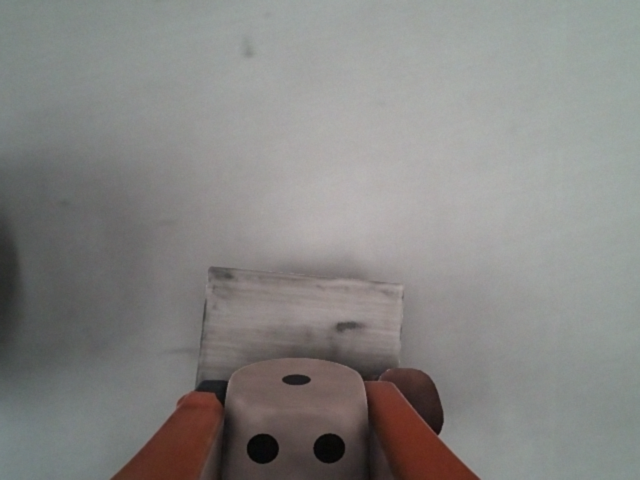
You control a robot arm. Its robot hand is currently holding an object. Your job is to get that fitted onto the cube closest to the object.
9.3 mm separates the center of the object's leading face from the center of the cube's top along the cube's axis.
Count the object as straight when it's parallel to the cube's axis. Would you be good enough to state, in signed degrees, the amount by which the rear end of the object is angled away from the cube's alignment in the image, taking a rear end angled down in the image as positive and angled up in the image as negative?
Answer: +16°
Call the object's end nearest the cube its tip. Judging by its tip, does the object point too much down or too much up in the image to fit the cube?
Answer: up
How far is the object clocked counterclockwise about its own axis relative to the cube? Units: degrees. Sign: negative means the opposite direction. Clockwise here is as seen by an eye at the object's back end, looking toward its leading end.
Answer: +5
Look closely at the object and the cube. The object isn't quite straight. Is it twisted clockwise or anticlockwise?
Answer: anticlockwise
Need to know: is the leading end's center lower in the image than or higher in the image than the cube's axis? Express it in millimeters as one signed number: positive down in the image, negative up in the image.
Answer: +7.8
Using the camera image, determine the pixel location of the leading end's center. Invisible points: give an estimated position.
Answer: (295, 414)
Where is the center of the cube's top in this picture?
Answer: (298, 374)
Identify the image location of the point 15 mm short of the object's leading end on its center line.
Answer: (295, 448)
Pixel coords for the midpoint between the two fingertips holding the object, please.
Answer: (295, 419)
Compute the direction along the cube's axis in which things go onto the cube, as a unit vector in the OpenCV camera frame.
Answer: [-0.04, 0.15, 0.99]
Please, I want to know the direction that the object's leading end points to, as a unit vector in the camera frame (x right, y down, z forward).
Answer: [-0.04, -0.14, 0.99]
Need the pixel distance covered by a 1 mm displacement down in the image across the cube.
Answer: 4.3
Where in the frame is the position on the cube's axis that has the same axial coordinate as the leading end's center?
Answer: (298, 378)
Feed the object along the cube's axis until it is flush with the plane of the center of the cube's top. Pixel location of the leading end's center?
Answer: (295, 408)
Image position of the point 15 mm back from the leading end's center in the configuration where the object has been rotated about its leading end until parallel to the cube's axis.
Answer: (295, 426)
